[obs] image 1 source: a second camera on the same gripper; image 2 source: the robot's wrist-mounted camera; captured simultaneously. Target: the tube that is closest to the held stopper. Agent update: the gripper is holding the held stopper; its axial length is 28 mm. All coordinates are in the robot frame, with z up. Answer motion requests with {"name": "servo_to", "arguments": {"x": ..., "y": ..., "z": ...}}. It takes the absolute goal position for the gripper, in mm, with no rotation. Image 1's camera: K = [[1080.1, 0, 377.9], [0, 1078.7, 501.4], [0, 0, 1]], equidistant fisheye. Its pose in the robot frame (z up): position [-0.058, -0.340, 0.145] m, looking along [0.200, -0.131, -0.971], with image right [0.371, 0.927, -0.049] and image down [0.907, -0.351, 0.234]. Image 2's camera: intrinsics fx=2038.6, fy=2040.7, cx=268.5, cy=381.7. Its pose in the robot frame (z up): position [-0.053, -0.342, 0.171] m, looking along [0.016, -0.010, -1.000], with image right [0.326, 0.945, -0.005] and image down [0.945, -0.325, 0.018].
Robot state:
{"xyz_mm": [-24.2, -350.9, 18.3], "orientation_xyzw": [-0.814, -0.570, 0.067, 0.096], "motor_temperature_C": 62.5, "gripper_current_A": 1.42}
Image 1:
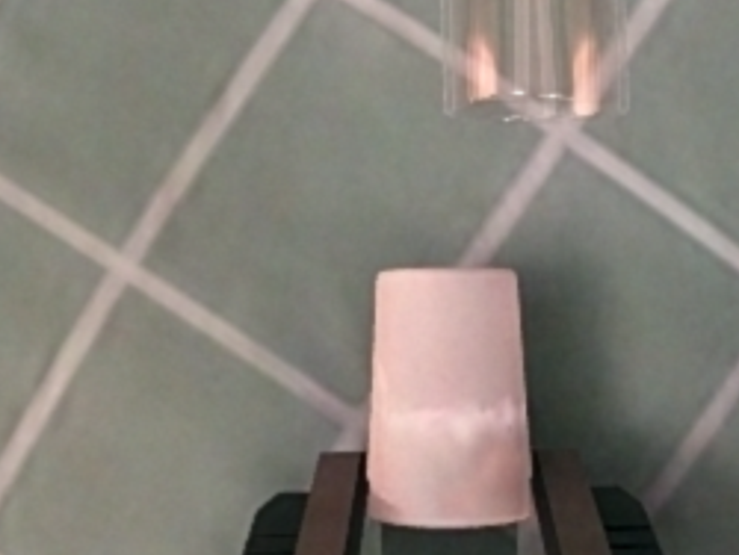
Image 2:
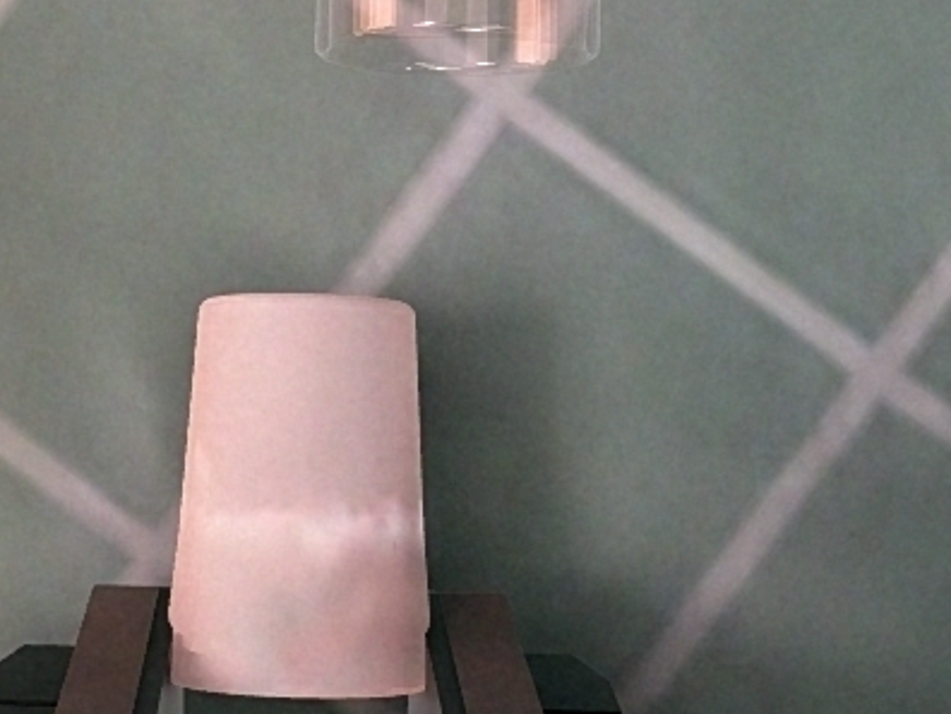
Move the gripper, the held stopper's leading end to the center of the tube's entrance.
{"name": "servo_to", "arguments": {"x": -37.0, "y": -335.6, "z": 25.4}}
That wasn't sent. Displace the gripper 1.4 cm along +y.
{"name": "servo_to", "arguments": {"x": -24.2, "y": -336.9, "z": 18.3}}
